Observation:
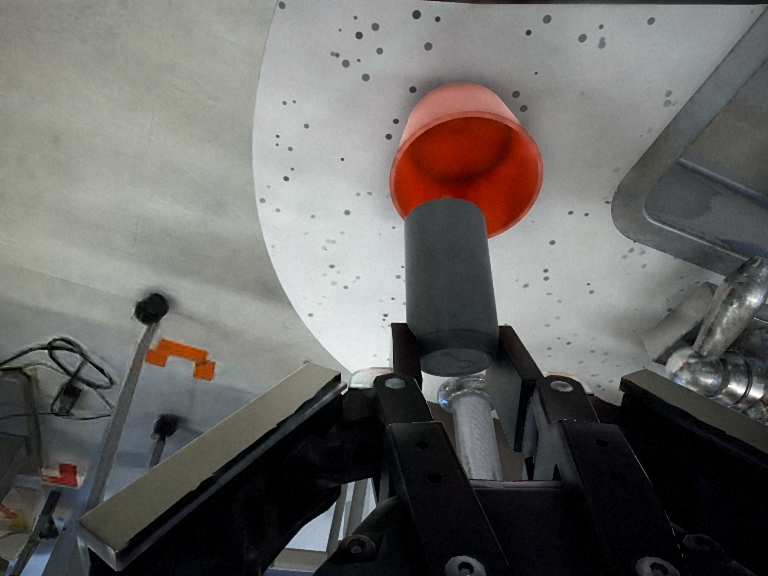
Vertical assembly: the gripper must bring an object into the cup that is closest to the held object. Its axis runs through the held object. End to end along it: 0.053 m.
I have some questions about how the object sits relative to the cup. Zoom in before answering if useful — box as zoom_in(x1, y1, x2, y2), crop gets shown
zoom_in(280, 70, 630, 420)
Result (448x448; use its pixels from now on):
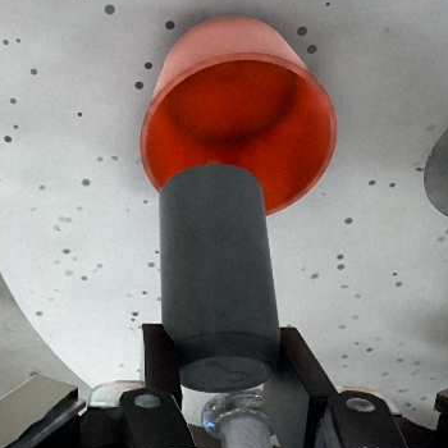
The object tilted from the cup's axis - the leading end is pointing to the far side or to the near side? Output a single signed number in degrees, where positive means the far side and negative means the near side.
-16
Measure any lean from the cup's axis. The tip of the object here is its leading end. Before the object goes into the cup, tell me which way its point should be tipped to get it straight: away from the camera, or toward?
Away
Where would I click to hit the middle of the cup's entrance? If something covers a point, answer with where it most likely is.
(237, 146)
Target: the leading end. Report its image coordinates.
(209, 192)
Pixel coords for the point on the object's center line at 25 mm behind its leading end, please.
(215, 271)
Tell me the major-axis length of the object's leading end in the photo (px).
101
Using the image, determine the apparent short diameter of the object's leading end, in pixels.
62
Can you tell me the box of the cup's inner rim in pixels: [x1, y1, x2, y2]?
[146, 60, 330, 218]
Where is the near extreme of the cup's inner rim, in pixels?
(228, 61)
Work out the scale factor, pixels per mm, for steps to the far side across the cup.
2.9
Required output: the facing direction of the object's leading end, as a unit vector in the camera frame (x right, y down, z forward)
[0.00, -0.86, 0.51]
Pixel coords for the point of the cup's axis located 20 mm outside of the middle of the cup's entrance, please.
(243, 186)
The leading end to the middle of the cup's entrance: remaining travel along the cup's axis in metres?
0.0224 m
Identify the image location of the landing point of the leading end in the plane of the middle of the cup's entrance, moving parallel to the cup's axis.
(205, 146)
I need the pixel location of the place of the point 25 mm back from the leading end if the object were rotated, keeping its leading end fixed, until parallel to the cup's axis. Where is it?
(215, 253)
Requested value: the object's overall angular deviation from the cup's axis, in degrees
16
